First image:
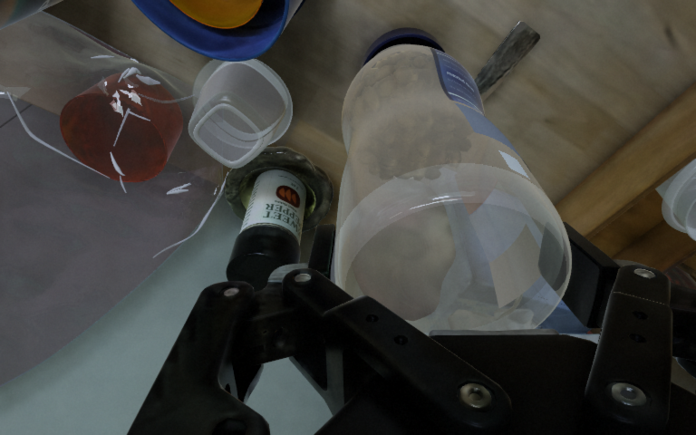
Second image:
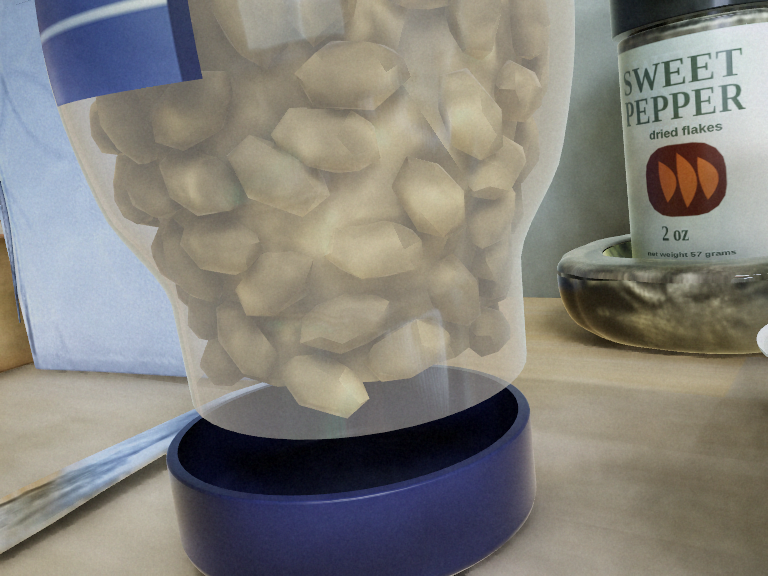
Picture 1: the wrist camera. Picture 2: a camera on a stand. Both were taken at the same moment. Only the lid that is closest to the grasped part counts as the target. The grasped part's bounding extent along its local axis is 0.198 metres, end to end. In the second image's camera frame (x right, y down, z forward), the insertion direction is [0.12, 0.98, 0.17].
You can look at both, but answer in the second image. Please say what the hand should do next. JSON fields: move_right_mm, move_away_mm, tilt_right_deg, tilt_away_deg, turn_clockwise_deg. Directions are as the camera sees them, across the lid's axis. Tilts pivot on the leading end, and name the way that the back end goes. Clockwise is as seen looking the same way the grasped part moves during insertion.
{"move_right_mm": -3.1, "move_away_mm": -1.3, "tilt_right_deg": 0, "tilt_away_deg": 3, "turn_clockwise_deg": 0}
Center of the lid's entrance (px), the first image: (405, 81)
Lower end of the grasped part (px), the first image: (402, 88)
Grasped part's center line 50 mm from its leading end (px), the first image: (409, 117)
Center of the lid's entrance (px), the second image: (349, 416)
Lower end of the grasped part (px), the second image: (359, 366)
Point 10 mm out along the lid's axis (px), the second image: (342, 364)
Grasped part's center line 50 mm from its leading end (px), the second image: (322, 89)
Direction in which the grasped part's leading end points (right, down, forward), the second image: [0.12, 0.97, 0.22]
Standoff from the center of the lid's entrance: 8.9 mm
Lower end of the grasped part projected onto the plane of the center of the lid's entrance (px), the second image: (365, 411)
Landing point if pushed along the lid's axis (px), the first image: (401, 83)
